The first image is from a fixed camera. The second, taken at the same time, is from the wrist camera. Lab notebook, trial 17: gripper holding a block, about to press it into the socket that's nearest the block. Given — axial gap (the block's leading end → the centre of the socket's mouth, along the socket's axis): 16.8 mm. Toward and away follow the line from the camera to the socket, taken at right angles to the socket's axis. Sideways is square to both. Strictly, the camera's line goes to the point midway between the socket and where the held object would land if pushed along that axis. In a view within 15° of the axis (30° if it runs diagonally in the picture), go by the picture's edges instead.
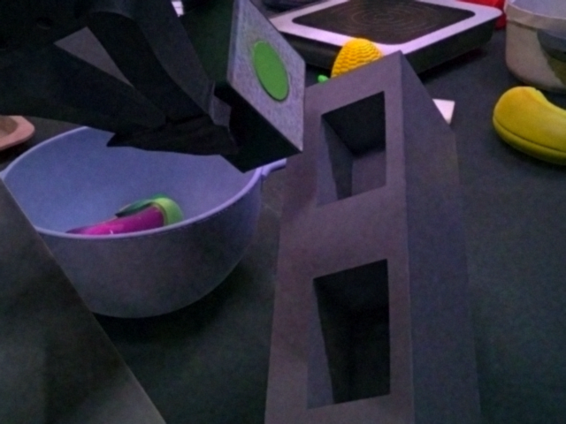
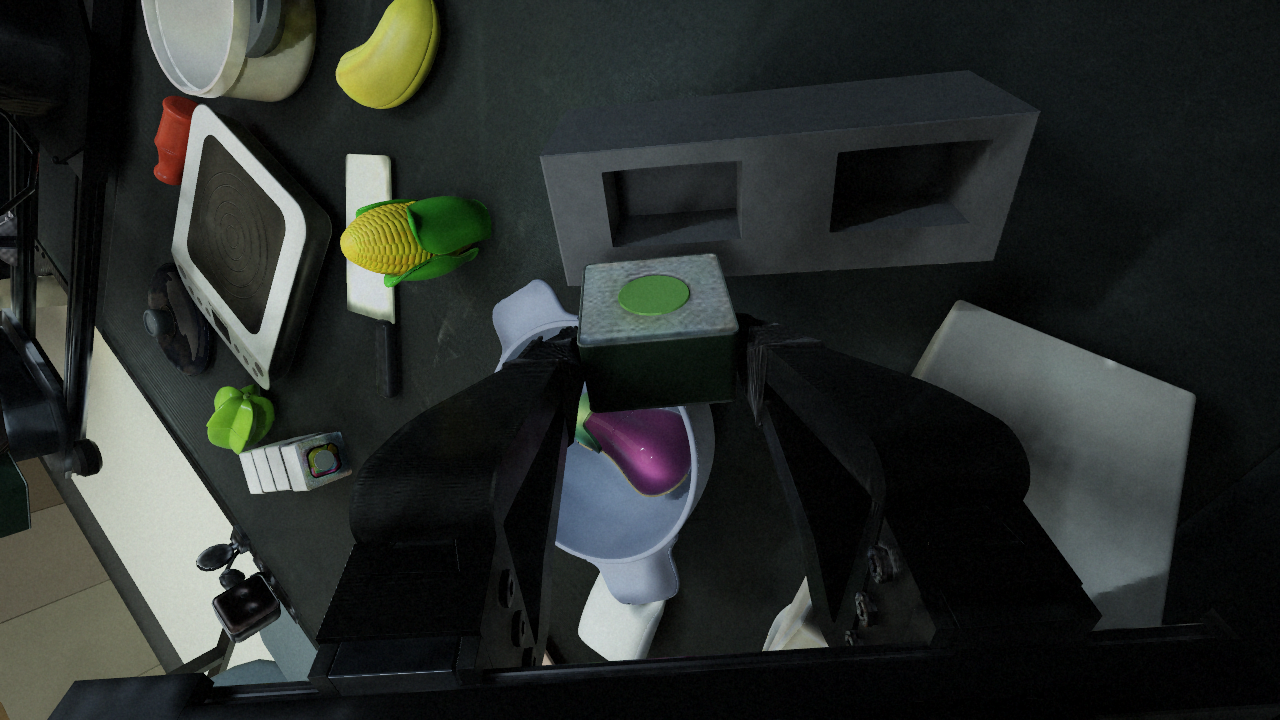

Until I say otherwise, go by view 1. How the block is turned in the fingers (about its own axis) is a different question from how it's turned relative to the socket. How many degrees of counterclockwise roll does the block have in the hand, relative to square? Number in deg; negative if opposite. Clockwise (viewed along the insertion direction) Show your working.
Across its leading end, its midline runs from (248, 128) to (305, 106)
Square in the fingers, that would run from (248, 126) to (305, 107)
So it's rolled about 3° counterclockwise
=> +3
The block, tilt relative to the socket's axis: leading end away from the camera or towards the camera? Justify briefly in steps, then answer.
Leading end at (276, 117)
30 mm back along its center line: (218, 62)
If it were straight, that would be at (221, 54)
The difference has a component of 4.2 px towards the camera
At about 1.75 px/mm, that's 4.2 / 1.75 = 2.4 mm
Its tail end leans asin(2.4 / 30) = 5° that way, so its leading end points away from the camera
=> away
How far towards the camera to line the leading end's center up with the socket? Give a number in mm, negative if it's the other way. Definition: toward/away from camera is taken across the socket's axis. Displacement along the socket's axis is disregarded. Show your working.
View 1: leading end at (276, 117), socket at (351, 147)
View 2: leading end at (652, 290), socket at (673, 206)
Let g be the gap along the axis, d the offset away from view 1's camera, and s the offset to the right in view 1
s ≈ -12.0 mm
In view 1 it looks 22.3 mm out along the axis: 0.76 g + 0.65 d + 0.02 s = 22.3
In view 2 it looks -5.0 mm across the axis (right is positive): -0.8 d - 0.6 s = -5.0
Solving: g = 16.6 mm, d = 15.2 mm
=> +15.2
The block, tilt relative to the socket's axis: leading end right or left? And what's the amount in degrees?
4 degrees right
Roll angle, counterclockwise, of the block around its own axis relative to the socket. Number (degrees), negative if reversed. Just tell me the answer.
-2
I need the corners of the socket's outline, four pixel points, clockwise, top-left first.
(320, 114), (384, 90), (386, 185), (315, 207)
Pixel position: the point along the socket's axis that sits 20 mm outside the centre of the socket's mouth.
(319, 108)
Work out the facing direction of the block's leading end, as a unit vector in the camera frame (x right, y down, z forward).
[0.55, 0.45, 0.71]
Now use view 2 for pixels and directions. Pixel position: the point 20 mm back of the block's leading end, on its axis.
(656, 330)
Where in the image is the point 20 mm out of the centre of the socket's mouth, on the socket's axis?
(672, 237)
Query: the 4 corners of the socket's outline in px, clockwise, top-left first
(601, 171), (742, 159), (741, 239), (612, 248)
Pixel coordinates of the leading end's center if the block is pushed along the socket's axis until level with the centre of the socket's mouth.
(655, 262)
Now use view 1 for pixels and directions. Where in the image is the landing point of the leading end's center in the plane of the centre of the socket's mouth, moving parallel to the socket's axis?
(303, 148)
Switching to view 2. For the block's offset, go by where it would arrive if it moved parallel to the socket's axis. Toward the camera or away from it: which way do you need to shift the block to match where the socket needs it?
Toward
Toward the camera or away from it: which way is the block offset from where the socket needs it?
Away
